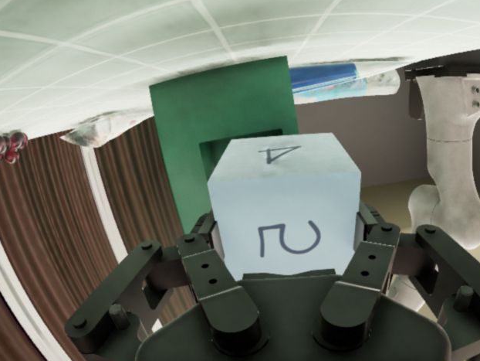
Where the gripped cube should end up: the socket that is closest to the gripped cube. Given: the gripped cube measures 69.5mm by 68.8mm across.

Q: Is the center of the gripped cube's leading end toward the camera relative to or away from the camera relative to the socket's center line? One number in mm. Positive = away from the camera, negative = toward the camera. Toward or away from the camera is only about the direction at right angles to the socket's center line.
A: -10.6

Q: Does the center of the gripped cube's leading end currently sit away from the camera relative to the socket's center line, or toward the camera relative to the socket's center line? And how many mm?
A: Toward, 10.6 mm

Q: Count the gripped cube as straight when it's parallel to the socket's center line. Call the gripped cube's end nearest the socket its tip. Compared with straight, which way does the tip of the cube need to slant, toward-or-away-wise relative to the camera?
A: Away from the camera

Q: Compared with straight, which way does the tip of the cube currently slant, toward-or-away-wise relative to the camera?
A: Toward the camera

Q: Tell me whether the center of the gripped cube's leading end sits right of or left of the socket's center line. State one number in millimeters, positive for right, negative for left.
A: 29.8

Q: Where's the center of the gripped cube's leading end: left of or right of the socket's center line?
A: Right

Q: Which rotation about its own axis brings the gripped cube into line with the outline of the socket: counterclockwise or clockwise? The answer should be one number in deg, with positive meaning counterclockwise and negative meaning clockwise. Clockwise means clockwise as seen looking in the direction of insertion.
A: 5

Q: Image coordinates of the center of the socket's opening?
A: (246, 176)

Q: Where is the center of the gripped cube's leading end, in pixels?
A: (284, 181)

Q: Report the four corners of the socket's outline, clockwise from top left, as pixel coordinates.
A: (198, 143), (281, 128), (294, 208), (216, 219)

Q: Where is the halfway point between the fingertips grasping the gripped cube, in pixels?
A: (287, 216)

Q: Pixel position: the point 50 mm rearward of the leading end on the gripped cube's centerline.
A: (287, 218)

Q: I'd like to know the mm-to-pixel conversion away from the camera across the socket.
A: 1.1

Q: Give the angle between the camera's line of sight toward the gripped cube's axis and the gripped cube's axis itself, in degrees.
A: 25 deg

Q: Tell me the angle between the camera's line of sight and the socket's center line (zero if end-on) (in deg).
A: 17 deg

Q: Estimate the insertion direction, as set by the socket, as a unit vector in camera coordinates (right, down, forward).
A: [-0.01, -0.29, 0.96]

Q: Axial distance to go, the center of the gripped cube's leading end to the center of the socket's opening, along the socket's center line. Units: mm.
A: Unclear from this far: about 16 to 40 mm. A closer look would help.

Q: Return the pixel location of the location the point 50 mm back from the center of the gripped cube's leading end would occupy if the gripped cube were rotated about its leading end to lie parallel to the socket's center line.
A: (286, 208)

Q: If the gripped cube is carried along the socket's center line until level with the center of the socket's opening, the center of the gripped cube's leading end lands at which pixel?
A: (283, 170)

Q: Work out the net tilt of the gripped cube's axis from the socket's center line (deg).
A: 7 deg
